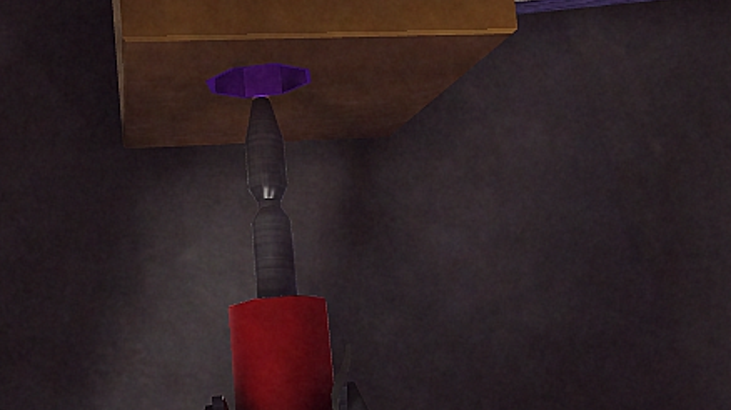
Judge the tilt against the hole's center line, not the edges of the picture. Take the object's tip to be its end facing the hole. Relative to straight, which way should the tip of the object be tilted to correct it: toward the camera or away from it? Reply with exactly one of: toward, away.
toward
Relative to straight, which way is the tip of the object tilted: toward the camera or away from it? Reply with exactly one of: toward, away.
away
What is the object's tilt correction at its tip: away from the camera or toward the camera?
The tip needs 7.0° toward the camera.
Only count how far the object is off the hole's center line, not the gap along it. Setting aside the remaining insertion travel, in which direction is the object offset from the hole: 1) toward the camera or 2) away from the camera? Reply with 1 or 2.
1
